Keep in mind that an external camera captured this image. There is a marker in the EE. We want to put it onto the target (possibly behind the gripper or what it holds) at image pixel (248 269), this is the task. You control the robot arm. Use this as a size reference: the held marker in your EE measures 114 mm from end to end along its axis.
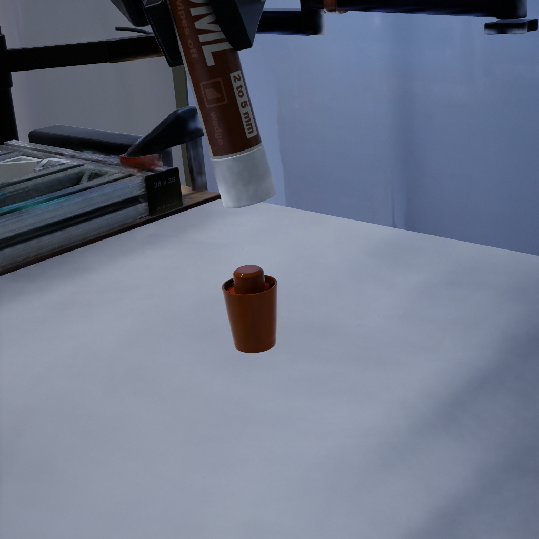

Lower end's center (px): (250, 199)
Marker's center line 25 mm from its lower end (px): (229, 125)
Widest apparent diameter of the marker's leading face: 55 px
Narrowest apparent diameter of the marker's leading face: 12 px
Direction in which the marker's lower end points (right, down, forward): [0.26, 0.92, 0.31]
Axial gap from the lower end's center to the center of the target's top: 24 mm
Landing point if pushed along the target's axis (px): (256, 267)
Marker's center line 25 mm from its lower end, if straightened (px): (243, 123)

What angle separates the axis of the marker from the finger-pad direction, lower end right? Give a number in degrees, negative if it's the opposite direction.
0

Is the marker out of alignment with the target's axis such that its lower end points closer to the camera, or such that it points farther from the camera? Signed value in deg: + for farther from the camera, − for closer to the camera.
-3

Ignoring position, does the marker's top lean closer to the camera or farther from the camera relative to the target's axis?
Farther

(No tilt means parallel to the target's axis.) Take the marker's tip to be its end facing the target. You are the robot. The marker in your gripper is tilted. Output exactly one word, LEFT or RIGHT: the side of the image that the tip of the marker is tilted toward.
RIGHT
